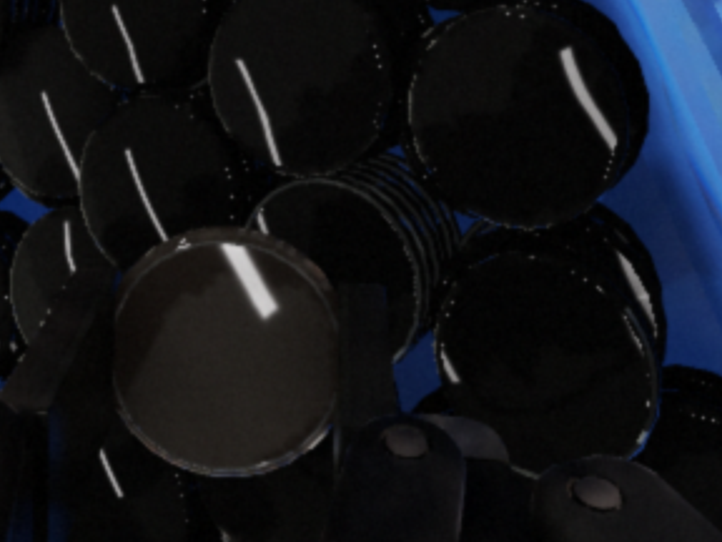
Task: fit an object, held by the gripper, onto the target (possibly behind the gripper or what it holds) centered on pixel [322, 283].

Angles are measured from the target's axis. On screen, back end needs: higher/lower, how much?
Higher, 5°
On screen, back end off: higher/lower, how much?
Lower, 5°
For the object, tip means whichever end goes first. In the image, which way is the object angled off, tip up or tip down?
Tip up
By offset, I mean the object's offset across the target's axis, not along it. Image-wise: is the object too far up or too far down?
Too far up
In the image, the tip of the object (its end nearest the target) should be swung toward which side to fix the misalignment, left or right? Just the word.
right
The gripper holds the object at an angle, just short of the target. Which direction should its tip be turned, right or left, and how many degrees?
Right, 21 degrees
